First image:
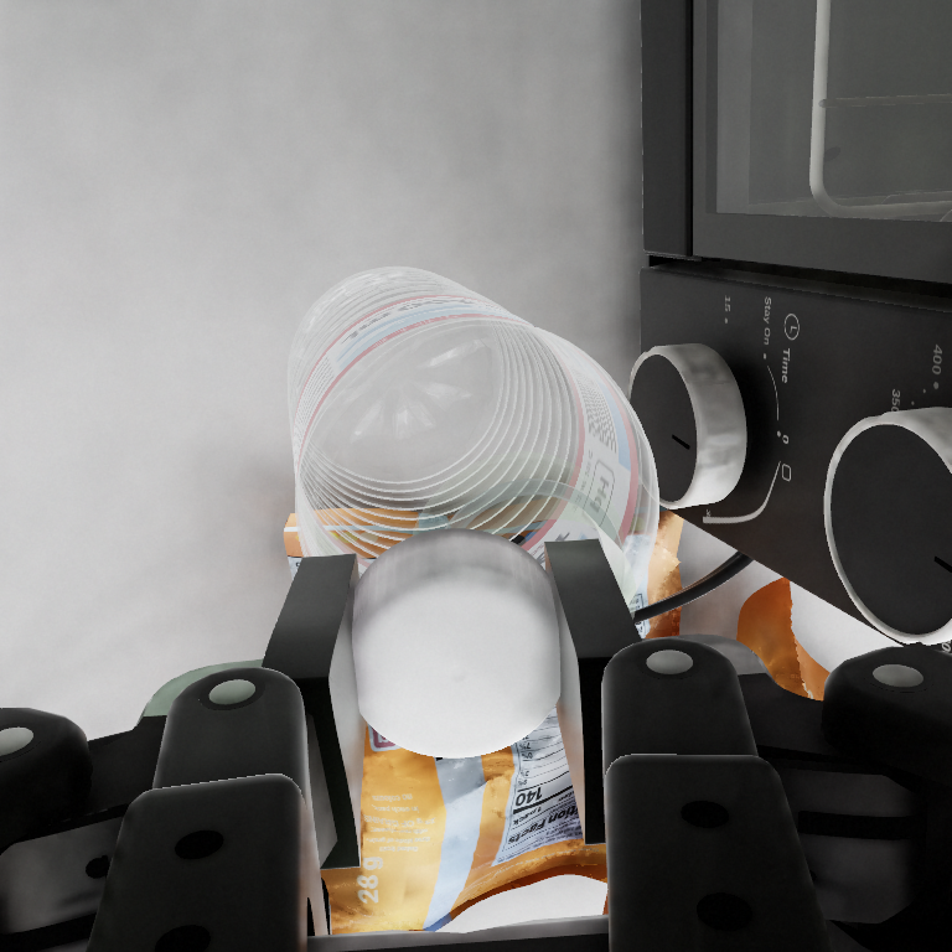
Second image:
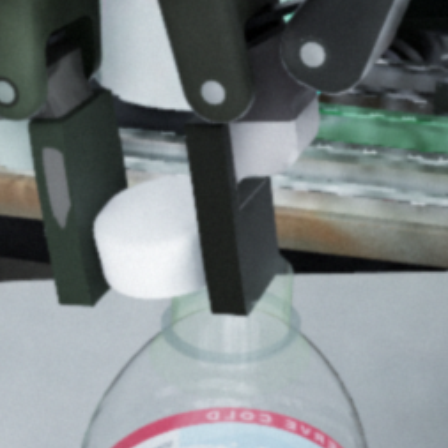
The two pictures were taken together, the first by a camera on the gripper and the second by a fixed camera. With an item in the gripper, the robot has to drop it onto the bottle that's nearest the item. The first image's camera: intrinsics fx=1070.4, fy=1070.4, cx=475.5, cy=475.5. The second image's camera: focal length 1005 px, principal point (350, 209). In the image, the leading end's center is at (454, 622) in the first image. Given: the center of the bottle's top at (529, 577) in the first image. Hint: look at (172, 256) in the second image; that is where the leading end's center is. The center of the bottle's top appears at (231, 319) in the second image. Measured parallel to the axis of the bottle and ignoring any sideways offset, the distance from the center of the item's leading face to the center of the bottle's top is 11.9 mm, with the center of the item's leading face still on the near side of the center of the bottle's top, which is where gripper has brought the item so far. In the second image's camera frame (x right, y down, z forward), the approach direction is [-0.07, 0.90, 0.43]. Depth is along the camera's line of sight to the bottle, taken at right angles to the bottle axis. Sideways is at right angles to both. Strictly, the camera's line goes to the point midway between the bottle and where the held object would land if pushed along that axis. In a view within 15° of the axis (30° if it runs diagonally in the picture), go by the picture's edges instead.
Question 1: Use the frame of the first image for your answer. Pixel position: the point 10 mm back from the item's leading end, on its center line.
(457, 668)
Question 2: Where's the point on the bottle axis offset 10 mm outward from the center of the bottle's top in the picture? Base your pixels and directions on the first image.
(547, 604)
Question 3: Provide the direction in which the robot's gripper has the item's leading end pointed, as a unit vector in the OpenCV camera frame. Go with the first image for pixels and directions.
[-0.05, -0.42, 0.90]
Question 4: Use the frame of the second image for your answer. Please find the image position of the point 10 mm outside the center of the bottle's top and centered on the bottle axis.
(232, 276)
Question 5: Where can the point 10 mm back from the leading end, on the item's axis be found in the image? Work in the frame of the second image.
(162, 214)
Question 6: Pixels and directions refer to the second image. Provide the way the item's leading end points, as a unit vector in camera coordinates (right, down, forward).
[0.10, 0.84, 0.53]
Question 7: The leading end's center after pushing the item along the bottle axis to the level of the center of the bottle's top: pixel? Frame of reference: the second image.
(172, 307)
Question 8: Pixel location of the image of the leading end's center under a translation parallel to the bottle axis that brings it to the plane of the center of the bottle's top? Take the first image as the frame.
(440, 588)
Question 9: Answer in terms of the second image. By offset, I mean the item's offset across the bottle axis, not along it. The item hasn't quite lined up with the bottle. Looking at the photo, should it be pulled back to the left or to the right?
It should be pulled back to the right.
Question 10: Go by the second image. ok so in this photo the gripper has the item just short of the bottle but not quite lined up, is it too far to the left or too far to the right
too far to the left
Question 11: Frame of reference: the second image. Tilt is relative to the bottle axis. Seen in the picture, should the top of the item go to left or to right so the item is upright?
right
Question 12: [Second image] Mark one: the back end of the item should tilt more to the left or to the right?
right
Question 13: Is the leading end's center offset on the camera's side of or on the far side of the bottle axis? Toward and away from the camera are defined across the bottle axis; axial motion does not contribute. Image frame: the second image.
far side
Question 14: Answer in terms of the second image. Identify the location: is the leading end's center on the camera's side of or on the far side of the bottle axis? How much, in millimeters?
far side, 5 mm
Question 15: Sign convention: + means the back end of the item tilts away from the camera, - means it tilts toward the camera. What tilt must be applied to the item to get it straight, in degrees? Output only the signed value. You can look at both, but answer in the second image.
+5.5
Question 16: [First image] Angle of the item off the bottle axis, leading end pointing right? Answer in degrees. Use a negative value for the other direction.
+10.9
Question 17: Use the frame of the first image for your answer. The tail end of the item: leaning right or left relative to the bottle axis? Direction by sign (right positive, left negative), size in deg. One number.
-10.9
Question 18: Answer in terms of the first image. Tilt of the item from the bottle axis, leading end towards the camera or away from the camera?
towards
